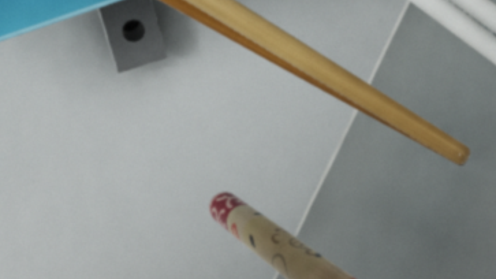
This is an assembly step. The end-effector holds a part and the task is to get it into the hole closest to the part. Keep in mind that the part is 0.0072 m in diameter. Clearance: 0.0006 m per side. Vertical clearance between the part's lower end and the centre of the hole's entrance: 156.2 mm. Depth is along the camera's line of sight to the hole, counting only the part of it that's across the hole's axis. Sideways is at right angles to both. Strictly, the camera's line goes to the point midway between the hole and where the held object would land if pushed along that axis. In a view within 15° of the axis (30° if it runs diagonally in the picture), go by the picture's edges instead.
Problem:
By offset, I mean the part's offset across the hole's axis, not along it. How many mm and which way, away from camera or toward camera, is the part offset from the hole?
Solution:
3 mm away from the camera.

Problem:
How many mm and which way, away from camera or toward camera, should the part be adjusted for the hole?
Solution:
3 mm toward the camera.

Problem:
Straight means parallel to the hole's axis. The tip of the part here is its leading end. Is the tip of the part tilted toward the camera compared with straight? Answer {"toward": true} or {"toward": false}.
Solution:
{"toward": false}

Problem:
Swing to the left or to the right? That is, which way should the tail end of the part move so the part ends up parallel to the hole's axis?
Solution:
Left

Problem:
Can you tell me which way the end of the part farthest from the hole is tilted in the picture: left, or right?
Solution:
Right

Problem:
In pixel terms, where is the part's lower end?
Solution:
(223, 206)

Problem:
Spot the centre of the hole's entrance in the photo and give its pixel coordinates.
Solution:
(133, 30)

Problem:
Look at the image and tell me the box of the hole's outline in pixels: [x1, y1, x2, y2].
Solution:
[122, 19, 144, 41]

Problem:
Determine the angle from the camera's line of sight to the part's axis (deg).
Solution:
20°

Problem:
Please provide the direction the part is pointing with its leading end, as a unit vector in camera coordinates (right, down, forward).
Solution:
[-0.21, -0.05, 0.98]

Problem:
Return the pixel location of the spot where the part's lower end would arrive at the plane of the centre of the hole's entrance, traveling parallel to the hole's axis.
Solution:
(139, 37)
